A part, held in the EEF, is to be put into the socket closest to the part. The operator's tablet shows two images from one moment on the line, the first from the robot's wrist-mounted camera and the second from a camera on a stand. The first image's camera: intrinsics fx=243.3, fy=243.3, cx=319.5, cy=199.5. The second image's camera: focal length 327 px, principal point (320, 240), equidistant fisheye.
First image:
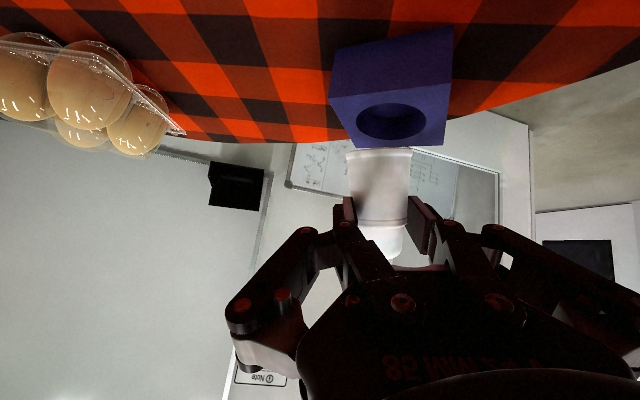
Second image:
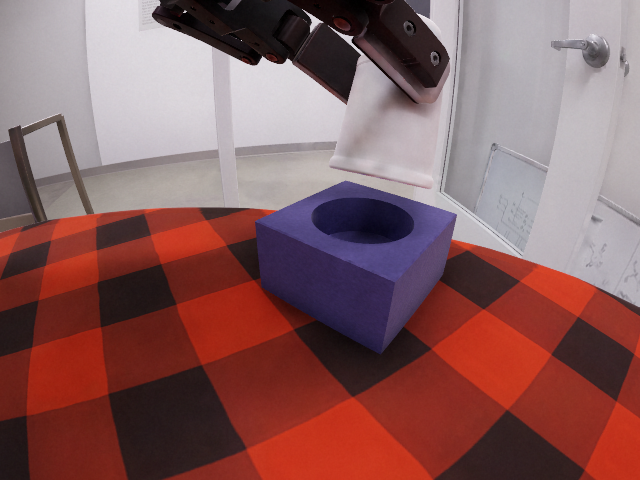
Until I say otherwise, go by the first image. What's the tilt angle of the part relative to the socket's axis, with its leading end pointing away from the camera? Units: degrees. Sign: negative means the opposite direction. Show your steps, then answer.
If it were straight, the part would be seen about 65° from end-on
It's seen about 84° from end-on
Its tail end leans 84 - 65 = 19° further from the camera, so its leading end points nearer to the camera
So: -19
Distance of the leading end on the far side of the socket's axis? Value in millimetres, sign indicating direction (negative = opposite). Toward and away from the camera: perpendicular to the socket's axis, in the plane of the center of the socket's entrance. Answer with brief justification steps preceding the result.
The first image: leading end at (378, 151), socket at (389, 123)
The second image: leading end at (380, 178), socket at (362, 217)
Let g be the gap along the axis, d the offset away from the first image's camera, and s the offset to the right in the first image
s ≈ -5.5 mm
In the first image it looks 17.9 mm out along the axis: 0.86 g + 0.51 d + 0.01 s = 17.9
In the second image it looks 5.8 mm across the axis (right is positive): 0.66 d - 0.75 s = 5.8
Solving: g = 19.4 mm, d = 2.5 mm
So: 2.5
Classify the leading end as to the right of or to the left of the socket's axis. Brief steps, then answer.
Leading end at (378, 151), socket at (389, 123)
Gap along the axis ≈ 19.4 mm
Pushed straight in, it lands at (381, 125)
Its miss has a component of 8.4 px to the left
Scale that way ≈ 1.51 px/mm
Offset = 8.4 / 1.51 = 5.6 mm
So: Left
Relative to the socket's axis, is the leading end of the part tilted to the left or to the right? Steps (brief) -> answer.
Leading end at (378, 151)
50 mm back along its center line: (378, 225)
If it were straight, that would be at (369, 225)
The difference has a component of 9.2 px to the right
At about 1.56 px/mm, that's 9.2 / 1.56 = 5.9 mm
Its tail end leans asin(5.9 / 50) = 7° that way, so its leading end points to the left
So: Left
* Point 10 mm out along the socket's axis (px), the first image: (388, 137)
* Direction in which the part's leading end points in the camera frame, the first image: [-0.03, -1.00, -0.08]
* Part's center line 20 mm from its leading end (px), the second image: (389, 130)
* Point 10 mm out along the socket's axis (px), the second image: (364, 196)
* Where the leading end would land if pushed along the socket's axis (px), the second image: (376, 220)
